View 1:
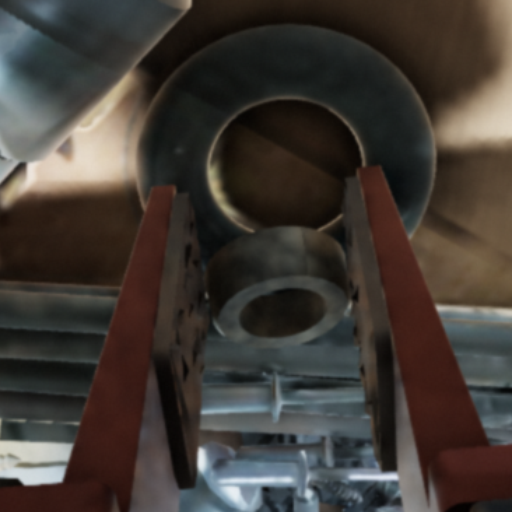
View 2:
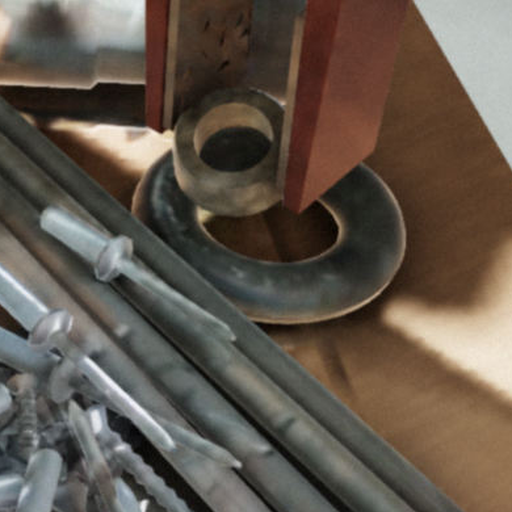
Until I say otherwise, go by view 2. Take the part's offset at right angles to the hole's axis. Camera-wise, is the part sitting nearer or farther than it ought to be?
nearer
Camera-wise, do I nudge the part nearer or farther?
farther
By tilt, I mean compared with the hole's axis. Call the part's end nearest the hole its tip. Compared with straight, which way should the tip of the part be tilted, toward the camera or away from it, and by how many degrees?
Toward the camera, 25°
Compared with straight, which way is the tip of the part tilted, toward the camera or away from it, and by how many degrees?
Away from the camera, 25°
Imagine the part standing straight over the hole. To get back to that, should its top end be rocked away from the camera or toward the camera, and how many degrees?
Away from the camera, 25 degrees.
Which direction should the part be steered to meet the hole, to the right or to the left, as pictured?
It should be steered to the right.
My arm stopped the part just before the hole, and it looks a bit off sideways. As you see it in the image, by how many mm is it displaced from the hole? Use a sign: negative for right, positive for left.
+8 mm
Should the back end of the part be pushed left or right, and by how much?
Right, 9°
